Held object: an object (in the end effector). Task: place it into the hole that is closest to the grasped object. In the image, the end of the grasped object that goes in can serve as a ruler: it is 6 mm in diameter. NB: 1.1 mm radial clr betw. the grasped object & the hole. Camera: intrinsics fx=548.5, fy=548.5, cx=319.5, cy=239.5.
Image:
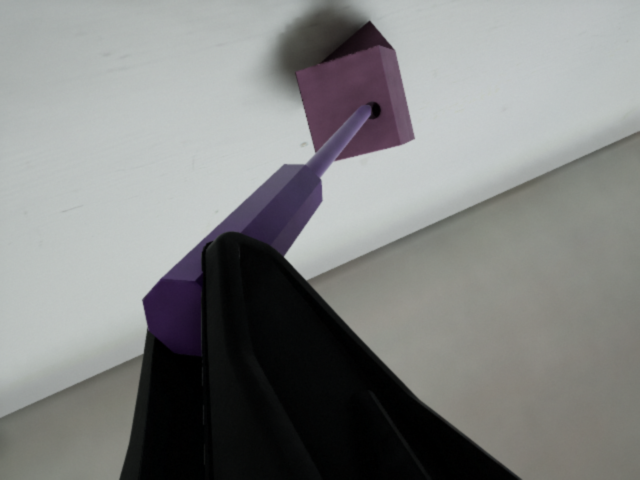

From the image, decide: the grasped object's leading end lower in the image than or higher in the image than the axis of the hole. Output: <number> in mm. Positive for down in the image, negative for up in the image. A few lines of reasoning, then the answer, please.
Leading end at x=368, y=106, hole at x=372, y=110
Gap along the axis ≈ 3.3 mm
Pushed straight in, it lands at x=370, y=106
Its miss has a component of 3.9 px up in the image
Scale that way ≈ 2.19 px/mm
Offset = 3.9 / 2.19 = 1.8 mm
Answer: -1.8
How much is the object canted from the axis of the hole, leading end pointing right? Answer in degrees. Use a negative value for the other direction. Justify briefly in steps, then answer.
Leading end at x=368, y=106
50 mm back along its center line: x=348, y=130
If it were straight, that would be at x=336, y=110
The difference has a component of 11.7 px right
At about 2.51 px/mm, that's 11.7 / 2.51 = 4.7 mm
Its back end leans asin(4.7 / 50) = 5° that way, so its leading end points left
Answer: -5
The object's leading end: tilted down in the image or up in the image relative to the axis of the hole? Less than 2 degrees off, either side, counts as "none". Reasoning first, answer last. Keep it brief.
Leading end at x=368, y=106
50 mm back along its center line: x=348, y=130
If it were straight, that would be at x=336, y=110
The difference has a component of 20.2 px down in the image
At about 2.68 px/mm, that's 20.2 / 2.68 = 7.5 mm
Its back end leans asin(7.5 / 50) = 9° that way, so its leading end points up in the image
Answer: Up
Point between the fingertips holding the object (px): x=259, y=291
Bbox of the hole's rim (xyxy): [363, 101, 380, 119]
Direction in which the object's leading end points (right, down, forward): [0.24, -0.40, 0.89]
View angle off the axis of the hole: 14 degrees
